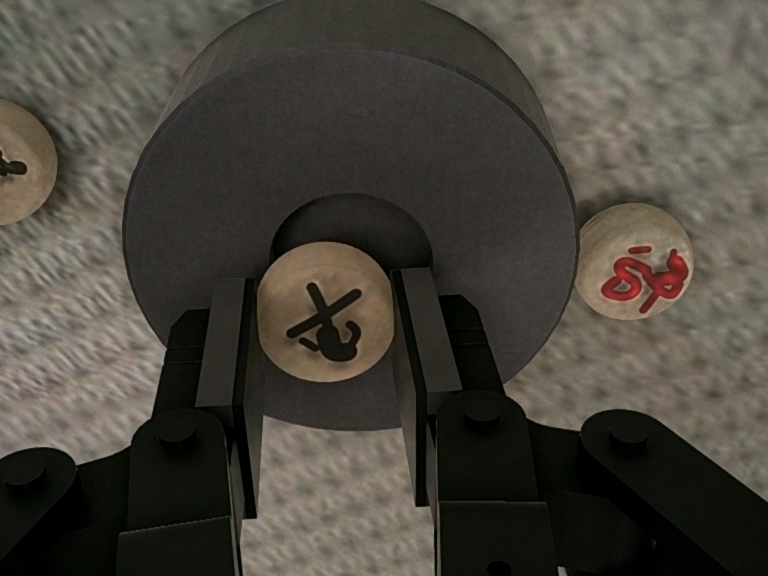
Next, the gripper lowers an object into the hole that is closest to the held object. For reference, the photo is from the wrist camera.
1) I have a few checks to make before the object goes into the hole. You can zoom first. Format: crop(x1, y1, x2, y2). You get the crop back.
crop(120, 120, 450, 450)
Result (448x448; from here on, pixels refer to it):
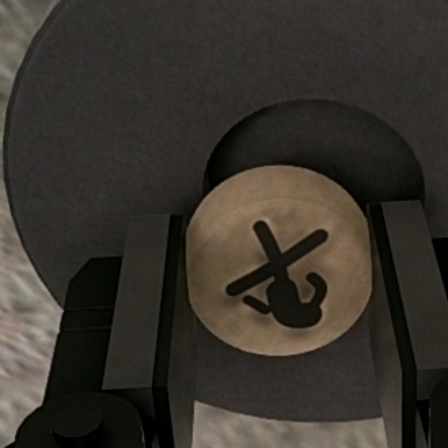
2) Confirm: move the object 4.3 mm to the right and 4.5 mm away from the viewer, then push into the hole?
No. That move goes the wrong way. Tilt the object's back end 5° to the left and 3° away from the viewer, pivoting on its leading end. Shift the object 4.3 mm to the right and 4.5 mm toward the viewer. Then push it straight in.
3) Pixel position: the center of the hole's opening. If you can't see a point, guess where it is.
(313, 197)
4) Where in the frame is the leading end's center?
(277, 239)
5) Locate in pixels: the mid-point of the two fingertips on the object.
(280, 297)
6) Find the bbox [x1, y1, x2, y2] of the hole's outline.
[203, 98, 425, 286]
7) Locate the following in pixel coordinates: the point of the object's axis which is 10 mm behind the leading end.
(280, 281)
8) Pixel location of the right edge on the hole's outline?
(424, 206)
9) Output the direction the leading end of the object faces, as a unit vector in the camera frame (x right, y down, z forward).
[-0.08, -0.52, 0.85]
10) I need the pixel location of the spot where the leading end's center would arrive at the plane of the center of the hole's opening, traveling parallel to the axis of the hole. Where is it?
(279, 222)
